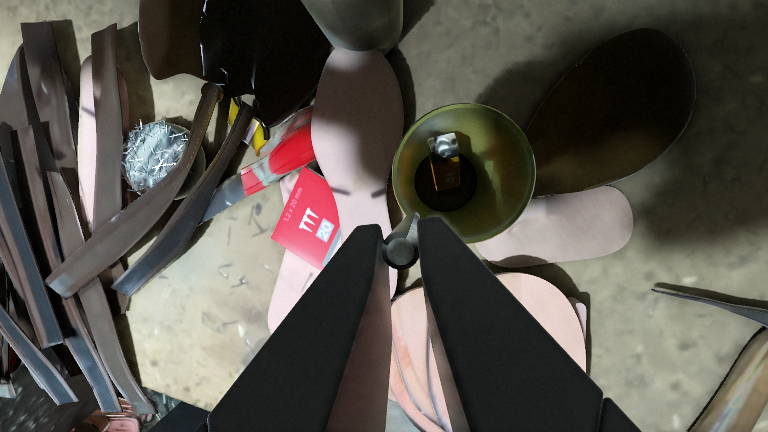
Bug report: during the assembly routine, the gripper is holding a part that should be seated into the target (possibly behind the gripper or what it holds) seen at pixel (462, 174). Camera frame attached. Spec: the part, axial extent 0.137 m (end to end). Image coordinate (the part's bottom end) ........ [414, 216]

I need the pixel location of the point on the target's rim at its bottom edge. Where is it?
[461, 241]

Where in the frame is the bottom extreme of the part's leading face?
[414, 222]

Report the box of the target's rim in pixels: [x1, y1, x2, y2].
[395, 106, 531, 240]

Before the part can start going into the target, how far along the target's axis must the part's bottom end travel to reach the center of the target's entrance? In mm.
Hard to tell from nearly end-on: about 0 to 18 mm. A side view would help.

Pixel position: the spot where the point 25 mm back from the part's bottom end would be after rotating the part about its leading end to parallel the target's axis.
[413, 219]

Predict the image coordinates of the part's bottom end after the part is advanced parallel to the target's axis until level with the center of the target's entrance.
[414, 216]

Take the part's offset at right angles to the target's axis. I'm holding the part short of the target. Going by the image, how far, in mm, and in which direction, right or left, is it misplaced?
25.1 mm, left

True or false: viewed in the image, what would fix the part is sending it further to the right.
True

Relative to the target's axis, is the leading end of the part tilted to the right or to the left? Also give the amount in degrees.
0°

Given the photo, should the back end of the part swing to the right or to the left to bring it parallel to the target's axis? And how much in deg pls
0°

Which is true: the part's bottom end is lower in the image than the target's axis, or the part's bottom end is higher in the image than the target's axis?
lower

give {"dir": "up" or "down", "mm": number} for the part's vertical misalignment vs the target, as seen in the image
{"dir": "down", "mm": 21.9}

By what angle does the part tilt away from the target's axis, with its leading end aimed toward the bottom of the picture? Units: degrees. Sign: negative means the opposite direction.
1
